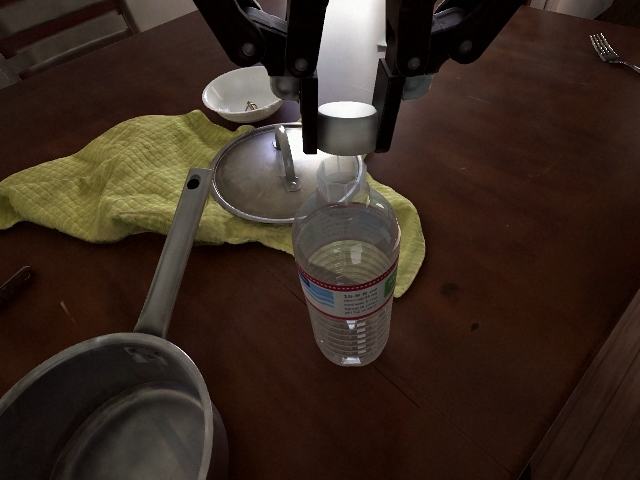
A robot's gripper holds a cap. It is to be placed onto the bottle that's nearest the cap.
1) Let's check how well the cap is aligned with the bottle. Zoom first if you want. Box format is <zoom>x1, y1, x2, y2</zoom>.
<zoom>290, 70, 420, 200</zoom>
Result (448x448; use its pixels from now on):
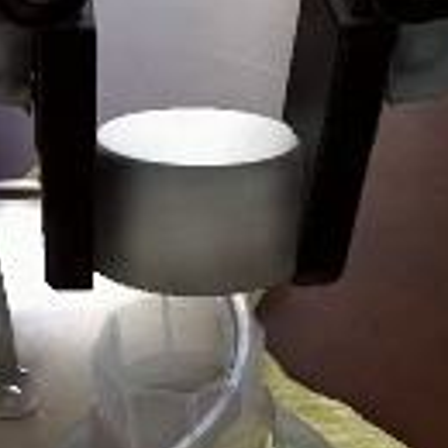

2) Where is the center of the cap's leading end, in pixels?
[193, 257]

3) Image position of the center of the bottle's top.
[176, 342]

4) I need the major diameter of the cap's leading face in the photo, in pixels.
214 px

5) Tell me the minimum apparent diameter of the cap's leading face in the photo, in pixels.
77 px

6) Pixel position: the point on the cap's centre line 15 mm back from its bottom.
[197, 148]

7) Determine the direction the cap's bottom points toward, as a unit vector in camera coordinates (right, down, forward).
[0.00, 0.82, 0.57]

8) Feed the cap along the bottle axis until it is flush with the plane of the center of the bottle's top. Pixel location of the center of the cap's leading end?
[195, 303]

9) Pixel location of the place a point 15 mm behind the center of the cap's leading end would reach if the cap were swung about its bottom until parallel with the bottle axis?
[188, 162]

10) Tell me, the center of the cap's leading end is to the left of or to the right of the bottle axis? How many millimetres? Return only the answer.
right, 3 mm

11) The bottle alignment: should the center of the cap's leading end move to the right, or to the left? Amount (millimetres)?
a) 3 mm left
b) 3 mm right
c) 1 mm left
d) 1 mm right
a

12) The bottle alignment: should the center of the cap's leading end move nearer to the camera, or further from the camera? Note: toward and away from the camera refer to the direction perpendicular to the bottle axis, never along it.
nearer

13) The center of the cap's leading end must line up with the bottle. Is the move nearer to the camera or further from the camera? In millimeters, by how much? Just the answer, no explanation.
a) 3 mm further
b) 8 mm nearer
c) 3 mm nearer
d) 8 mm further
b

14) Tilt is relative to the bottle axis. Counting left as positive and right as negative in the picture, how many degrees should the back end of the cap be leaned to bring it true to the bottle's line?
5°

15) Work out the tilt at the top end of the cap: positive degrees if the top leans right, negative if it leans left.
+5°

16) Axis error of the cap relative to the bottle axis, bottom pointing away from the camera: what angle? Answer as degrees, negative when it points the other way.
-16

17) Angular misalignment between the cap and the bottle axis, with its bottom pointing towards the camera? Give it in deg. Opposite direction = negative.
16
